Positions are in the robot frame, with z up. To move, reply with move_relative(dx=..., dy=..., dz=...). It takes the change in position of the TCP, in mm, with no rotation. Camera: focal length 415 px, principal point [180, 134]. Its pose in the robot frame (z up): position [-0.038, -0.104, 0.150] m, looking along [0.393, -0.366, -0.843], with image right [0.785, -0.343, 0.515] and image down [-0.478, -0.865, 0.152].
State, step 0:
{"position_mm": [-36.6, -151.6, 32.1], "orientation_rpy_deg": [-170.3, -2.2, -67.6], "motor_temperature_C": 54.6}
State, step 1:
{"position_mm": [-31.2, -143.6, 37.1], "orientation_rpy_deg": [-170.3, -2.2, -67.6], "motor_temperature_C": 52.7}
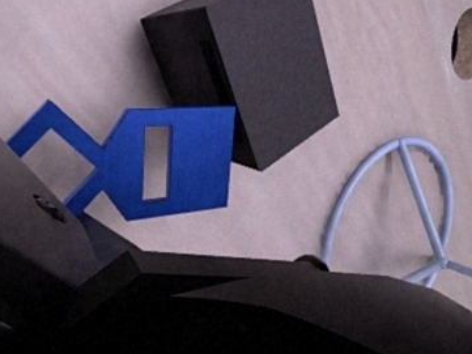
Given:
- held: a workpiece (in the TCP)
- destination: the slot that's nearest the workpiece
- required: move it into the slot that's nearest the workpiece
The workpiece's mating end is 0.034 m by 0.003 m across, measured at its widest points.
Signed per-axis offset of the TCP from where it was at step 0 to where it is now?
[5.4, 8.0, 5.0]
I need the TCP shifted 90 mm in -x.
move_relative(dx=-90.0, dy=0.0, dz=0.0)
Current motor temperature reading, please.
52.7 C
